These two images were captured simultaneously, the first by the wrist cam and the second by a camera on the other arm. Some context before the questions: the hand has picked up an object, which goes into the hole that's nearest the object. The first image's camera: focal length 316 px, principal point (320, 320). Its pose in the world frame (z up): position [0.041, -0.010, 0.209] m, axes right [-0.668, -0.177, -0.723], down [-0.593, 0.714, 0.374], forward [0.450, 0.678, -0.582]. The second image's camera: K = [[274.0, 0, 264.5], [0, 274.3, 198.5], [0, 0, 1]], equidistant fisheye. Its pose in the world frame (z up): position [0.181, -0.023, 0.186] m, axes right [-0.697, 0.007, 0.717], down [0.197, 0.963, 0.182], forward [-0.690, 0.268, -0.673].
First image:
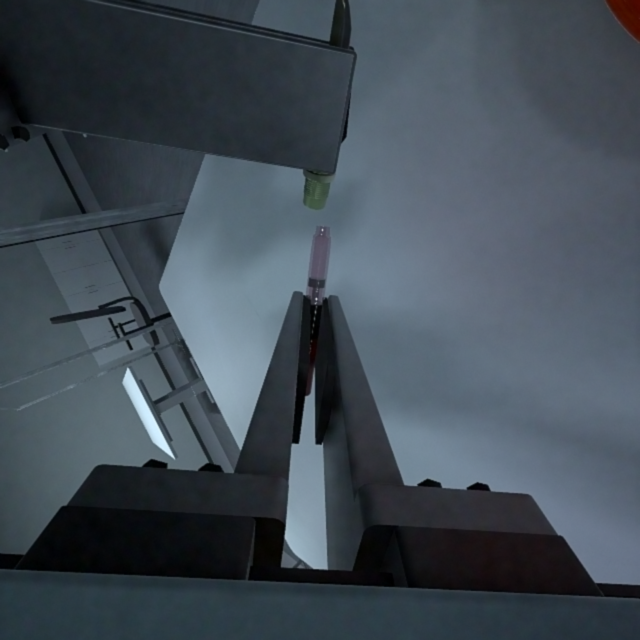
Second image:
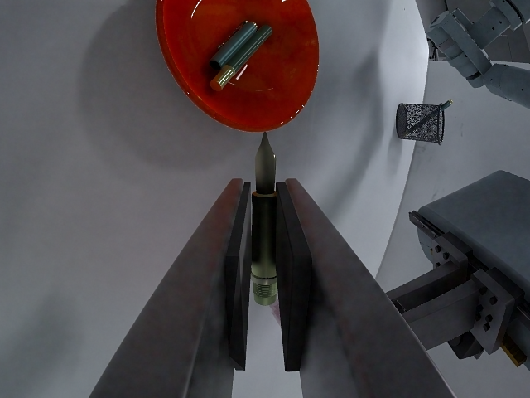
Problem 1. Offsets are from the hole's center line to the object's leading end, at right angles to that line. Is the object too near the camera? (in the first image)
Yes

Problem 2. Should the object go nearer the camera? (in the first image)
No

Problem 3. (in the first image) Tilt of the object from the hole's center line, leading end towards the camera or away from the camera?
Away

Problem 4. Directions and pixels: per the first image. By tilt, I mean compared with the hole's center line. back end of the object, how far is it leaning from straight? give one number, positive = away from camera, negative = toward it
-26°

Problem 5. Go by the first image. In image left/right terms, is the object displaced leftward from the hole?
No

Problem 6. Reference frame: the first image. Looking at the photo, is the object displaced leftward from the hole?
No

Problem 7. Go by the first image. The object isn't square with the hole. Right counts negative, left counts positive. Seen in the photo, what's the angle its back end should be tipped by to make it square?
4°

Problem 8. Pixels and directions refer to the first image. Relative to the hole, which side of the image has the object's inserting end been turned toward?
Left
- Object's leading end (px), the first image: (323, 226)
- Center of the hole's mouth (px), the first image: (314, 204)
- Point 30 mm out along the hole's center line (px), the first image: (303, 270)
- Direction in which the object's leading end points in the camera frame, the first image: [0.12, -0.95, -0.29]
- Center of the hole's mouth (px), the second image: (265, 299)
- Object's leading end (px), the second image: (275, 303)
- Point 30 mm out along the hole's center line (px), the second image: (265, 351)
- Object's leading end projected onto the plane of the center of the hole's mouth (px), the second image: (275, 292)
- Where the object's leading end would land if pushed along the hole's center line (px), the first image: (326, 212)
